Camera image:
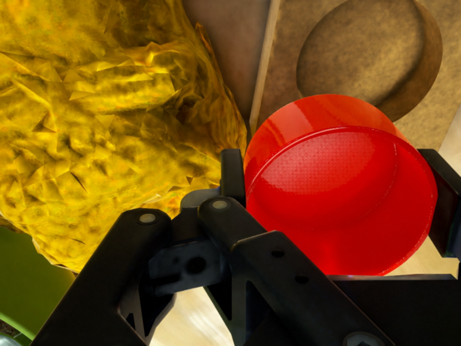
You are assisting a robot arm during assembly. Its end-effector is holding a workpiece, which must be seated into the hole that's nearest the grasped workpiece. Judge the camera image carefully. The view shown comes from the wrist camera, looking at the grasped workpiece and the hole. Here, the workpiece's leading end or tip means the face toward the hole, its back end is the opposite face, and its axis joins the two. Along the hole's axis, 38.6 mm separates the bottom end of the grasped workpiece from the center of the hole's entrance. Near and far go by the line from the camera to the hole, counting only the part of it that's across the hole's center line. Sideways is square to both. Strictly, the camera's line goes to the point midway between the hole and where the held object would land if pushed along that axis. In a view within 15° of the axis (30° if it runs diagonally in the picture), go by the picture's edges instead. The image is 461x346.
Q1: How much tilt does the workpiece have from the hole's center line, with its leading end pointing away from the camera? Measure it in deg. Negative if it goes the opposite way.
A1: 7.0
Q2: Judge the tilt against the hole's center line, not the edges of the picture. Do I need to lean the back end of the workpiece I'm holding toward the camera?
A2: No.
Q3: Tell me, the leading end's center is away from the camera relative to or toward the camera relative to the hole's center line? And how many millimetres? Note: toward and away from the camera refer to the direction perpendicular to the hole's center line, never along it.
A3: Away, 6.5 mm
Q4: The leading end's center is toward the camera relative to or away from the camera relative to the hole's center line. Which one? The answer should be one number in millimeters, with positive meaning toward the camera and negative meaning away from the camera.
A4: -6.5
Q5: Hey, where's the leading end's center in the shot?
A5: (321, 167)
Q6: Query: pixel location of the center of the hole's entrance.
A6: (368, 68)
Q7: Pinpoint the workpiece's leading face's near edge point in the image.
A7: (283, 105)
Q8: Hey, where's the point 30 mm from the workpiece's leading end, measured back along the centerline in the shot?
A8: (336, 210)
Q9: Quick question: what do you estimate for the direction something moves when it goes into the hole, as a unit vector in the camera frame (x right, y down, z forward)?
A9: [-0.05, -0.57, 0.82]
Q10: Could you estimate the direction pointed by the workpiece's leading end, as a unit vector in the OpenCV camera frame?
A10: [0.01, -0.48, 0.88]
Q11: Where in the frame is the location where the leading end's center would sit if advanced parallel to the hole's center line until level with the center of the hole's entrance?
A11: (303, 119)
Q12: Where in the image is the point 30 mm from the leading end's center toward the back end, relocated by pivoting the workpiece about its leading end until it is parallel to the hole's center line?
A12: (341, 218)
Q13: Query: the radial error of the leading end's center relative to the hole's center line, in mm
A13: 35.1 mm
